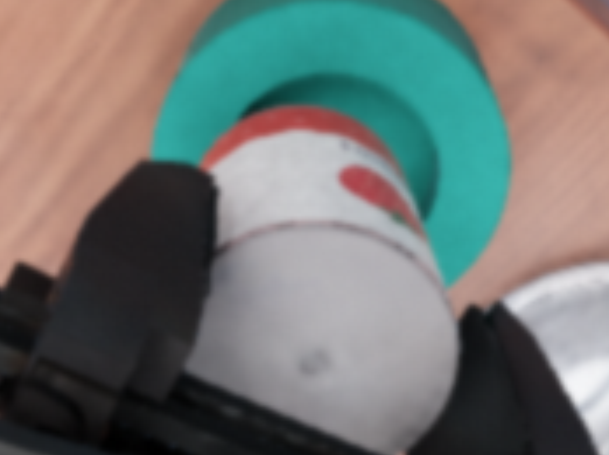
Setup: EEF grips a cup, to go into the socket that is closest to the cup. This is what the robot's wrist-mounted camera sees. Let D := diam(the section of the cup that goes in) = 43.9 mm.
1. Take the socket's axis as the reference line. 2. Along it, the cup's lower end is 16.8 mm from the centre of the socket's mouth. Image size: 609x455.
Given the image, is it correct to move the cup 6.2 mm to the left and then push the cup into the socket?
No. That move goes the wrong way. Swing the cup's rear end 3.6° to the left and 4.4° away from the viewer, pivoting on its leading end. Move the cup 6.2 mm to the right. Then push it straight in.
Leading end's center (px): (298, 208)
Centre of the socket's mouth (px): (330, 176)
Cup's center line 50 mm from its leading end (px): (308, 331)
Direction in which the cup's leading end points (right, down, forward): [-0.07, -0.40, 0.91]
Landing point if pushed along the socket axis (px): (301, 173)
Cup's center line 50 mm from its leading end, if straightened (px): (286, 351)
